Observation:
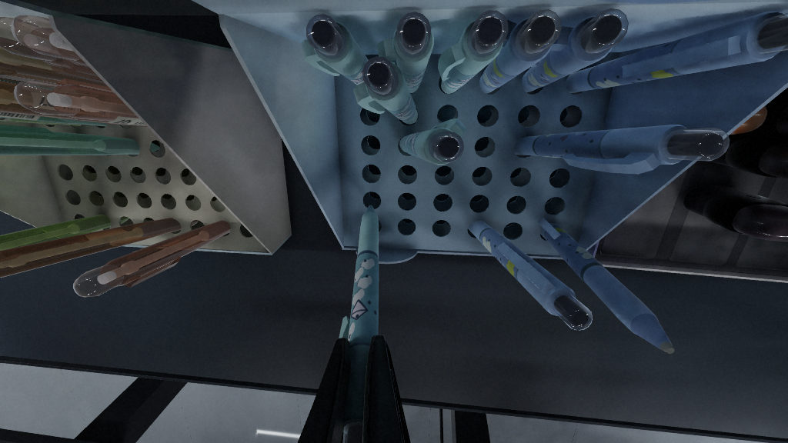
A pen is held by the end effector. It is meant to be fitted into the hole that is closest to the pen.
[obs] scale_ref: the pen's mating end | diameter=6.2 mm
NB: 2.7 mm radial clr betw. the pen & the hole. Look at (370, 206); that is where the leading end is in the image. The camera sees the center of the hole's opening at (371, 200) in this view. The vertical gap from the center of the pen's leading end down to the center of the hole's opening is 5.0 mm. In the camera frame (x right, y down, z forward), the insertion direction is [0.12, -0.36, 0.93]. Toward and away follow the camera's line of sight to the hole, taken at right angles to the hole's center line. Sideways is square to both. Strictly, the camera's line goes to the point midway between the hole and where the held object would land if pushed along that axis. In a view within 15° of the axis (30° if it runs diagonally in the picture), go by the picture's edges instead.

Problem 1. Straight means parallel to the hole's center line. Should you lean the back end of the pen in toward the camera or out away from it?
toward
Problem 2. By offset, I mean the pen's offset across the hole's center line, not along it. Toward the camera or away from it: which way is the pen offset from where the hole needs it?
Away
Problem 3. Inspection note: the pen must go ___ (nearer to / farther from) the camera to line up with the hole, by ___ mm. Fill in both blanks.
Nearer to, 1.8 mm
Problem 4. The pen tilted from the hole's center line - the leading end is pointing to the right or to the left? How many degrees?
Left, 13 deg
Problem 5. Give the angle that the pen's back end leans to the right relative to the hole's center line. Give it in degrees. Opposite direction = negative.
13
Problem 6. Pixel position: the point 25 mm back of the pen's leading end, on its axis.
(369, 229)
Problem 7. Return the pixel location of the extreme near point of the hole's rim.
(376, 193)
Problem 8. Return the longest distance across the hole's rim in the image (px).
19 px
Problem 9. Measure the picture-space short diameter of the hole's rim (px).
17 px
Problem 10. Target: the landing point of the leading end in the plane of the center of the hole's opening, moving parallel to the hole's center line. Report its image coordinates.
(372, 203)
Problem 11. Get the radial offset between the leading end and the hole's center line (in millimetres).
2.2 mm
